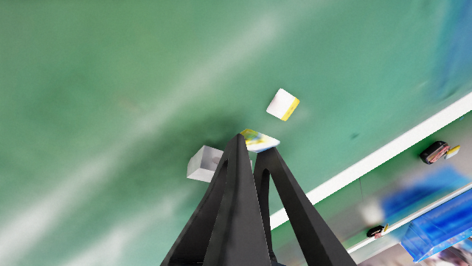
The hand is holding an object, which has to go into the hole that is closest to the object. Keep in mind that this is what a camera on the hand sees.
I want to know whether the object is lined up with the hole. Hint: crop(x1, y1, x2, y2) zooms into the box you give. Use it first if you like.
crop(190, 90, 290, 190)
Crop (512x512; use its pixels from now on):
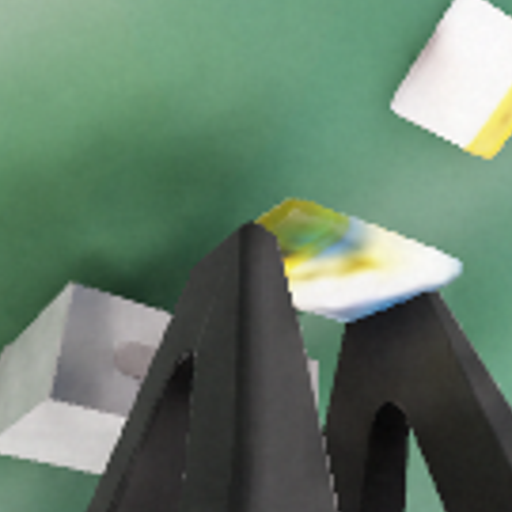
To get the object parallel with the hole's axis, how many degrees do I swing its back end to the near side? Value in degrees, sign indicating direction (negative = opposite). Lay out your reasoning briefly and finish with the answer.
Leading end at (277, 293)
20 mm back along its center line: (373, 241)
If it were straight, that would be at (378, 228)
The difference has a component of 10.4 px to the near side
At about 5.6 px/mm, that's 10.4 / 5.6 = 1.9 mm
Its back end leans asin(1.9 / 20) = 5° that way, so its leading end points to the far side
So: -5
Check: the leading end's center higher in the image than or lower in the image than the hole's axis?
Higher
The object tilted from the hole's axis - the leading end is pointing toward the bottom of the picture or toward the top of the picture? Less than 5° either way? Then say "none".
none
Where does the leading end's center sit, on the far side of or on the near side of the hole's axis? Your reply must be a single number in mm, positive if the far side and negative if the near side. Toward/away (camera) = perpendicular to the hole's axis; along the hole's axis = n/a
4.6
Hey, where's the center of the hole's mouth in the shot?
(192, 376)
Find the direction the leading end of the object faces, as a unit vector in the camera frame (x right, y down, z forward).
[-0.49, 0.37, 0.79]
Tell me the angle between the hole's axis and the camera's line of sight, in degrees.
33
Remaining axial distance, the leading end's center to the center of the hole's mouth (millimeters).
20.5 mm
